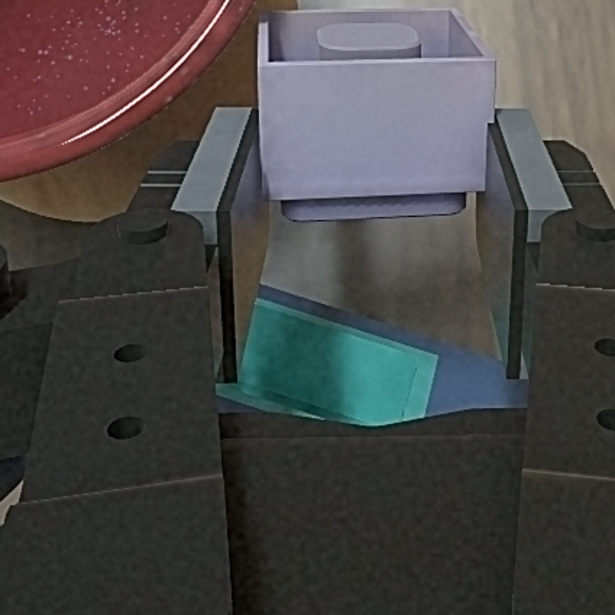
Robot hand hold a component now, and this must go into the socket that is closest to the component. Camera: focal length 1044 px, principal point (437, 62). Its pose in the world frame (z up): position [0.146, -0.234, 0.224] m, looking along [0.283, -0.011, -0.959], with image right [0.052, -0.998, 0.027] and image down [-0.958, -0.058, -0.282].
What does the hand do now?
Tilt the component's rear end 15 deg right and 9 deg away from the camera, pivoting on its leading end. Twist it 16 deg clockwise, as seen from its rear end. Shift the component 1 mm left and 2 mm away from the camera. Then push it straight in.
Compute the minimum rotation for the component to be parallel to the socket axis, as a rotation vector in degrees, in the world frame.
[8, 9, -13]
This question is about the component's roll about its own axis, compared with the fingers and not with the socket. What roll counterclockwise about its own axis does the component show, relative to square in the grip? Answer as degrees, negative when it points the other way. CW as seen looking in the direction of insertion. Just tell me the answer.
6
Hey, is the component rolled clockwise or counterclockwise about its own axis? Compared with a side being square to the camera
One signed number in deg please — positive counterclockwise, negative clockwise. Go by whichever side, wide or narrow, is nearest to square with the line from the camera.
5
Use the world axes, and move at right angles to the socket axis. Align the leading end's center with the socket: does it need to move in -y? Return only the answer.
no
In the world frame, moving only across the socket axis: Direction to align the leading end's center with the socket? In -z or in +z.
-z
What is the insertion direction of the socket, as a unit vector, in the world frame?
[-0.89, 0.23, -0.38]
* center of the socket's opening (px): (310, 363)
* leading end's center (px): (368, 183)
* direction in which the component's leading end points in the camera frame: [-0.02, 0.96, 0.27]
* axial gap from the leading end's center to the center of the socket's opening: 31 mm
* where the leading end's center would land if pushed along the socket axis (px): (313, 370)
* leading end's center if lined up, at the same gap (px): (364, 179)
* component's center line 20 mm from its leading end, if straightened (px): (404, 59)
